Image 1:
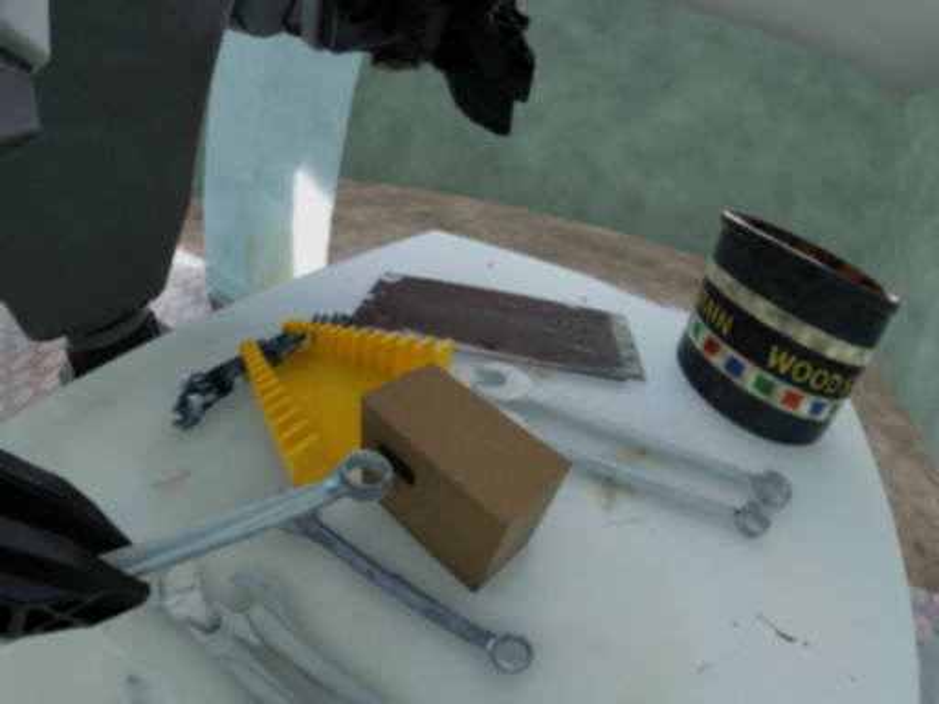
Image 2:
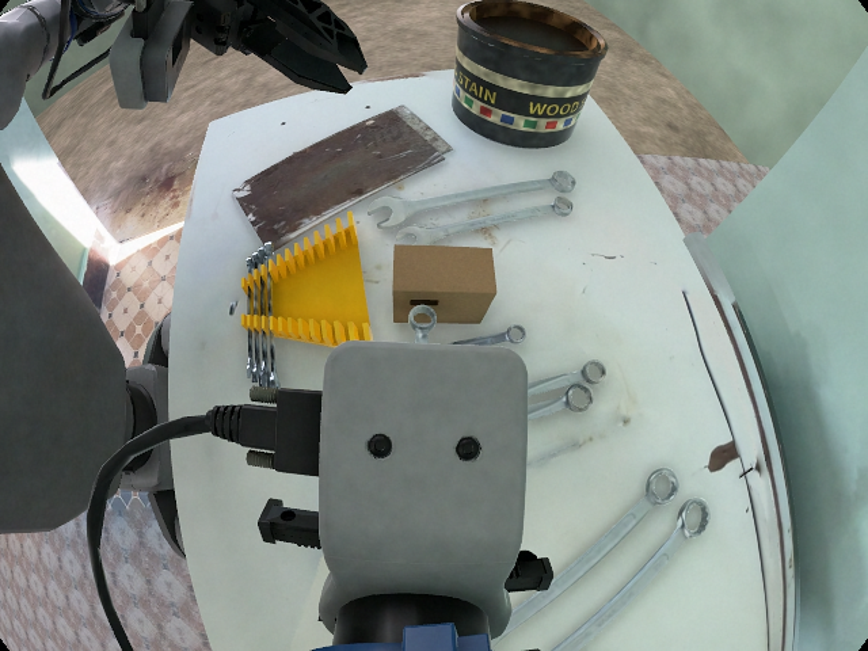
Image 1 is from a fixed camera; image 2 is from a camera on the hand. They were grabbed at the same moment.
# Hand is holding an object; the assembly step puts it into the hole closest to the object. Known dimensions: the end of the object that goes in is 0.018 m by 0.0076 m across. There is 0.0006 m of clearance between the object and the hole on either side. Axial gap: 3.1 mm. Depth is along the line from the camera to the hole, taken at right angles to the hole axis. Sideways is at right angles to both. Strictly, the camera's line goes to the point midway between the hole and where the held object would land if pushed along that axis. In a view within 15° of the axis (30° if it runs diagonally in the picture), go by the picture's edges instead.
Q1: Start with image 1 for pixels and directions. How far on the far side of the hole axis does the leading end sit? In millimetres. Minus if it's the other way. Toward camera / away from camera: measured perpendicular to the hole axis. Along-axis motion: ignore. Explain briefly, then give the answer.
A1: Image 1: leading end at (387,466), hole at (395,463)
Image 2: leading end at (423,307), hole at (424,302)
Let g be the gap along the axis, d the offset away from image 1's camera, and s the offset downward in image 1
s ≈ -0.5 mm
In image 1 it looks 3.0 mm out along the axis: 0.9 g + 0.43 d = 3.0
In image 2 it looks -0.7 mm across the axis (right is positive): -0.56 d + 0.83 s = -0.7
Solving: g = 3.1 mm, d = 0.5 mm
Answer: +0.5
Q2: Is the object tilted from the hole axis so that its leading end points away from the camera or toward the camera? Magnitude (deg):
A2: 5° away
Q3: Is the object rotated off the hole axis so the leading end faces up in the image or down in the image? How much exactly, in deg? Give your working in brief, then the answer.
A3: Leading end at (387,466)
50 mm back along its center line: (249,520)
If it were straight, that would be at (258,541)
The difference has a component of 22.1 px up in the image
At about 3.5 px/mm, that's 22.1 / 3.5 = 6.3 mm
Its tail end leans asin(6.3 / 50) = 7° that way, so its leading end points down in the image
Answer: 7° down
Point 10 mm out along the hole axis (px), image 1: (372,477)
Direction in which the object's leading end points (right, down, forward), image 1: [0.68, -0.18, 0.71]
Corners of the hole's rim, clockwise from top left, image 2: (409,299), (439,300), (438,305), (409,305)
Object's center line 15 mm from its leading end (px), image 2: (421,326)
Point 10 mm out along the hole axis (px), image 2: (424,316)
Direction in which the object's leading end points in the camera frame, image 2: [0.03, -0.86, 0.51]
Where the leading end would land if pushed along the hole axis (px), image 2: (422,302)
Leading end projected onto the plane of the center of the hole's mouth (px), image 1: (394,462)
